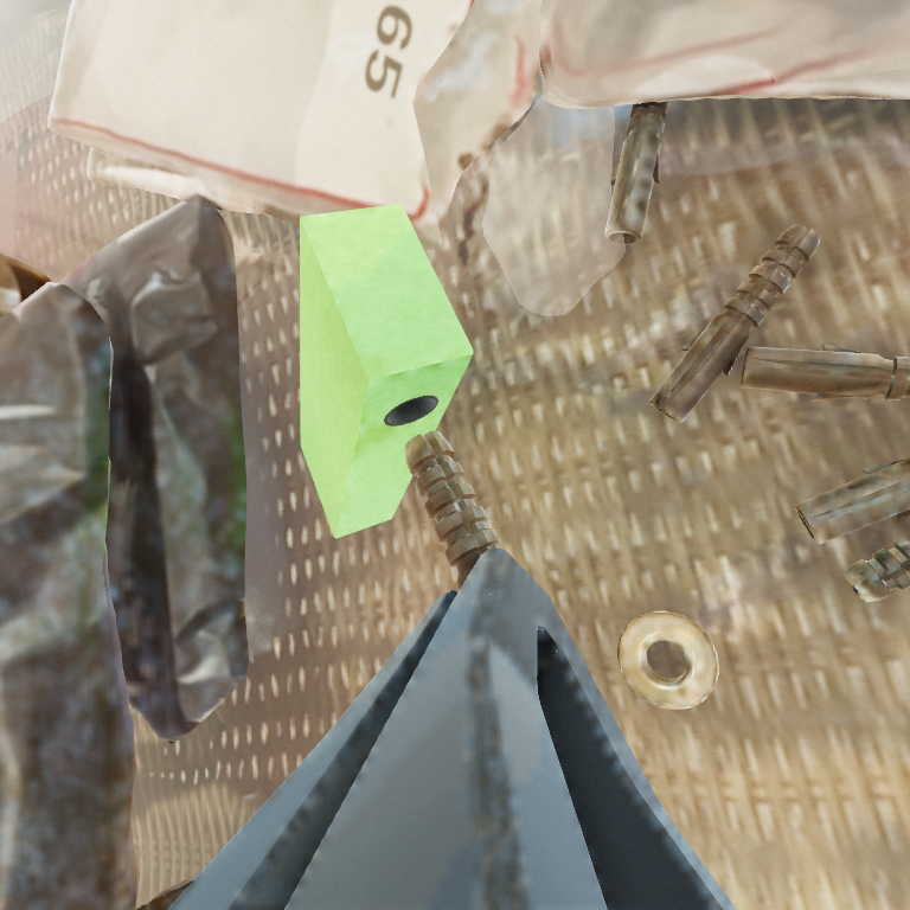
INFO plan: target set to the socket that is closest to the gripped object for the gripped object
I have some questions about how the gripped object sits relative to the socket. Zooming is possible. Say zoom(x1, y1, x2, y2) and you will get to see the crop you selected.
zoom(270, 340, 540, 610)
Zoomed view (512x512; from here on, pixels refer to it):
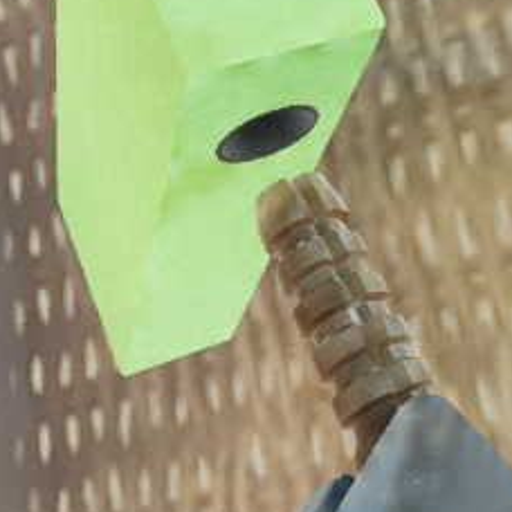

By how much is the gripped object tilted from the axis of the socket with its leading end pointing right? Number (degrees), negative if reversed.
-2

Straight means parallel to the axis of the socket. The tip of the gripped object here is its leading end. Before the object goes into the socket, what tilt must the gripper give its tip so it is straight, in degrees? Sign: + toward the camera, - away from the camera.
+6°

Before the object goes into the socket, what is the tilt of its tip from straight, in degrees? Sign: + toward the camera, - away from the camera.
-6°

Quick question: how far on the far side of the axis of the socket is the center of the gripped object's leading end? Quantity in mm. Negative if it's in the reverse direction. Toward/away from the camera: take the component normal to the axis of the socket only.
-3.0

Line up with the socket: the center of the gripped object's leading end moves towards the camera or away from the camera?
away
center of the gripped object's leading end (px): [287, 190]
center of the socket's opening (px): [268, 135]
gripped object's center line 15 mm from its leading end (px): [349, 322]
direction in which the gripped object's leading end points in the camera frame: [-0.41, -0.83, 0.37]
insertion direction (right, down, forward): [-0.40, -0.88, 0.28]
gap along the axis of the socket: 7.4 mm
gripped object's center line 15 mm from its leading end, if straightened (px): [347, 327]
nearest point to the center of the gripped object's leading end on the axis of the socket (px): [295, 197]
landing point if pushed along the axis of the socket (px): [259, 126]
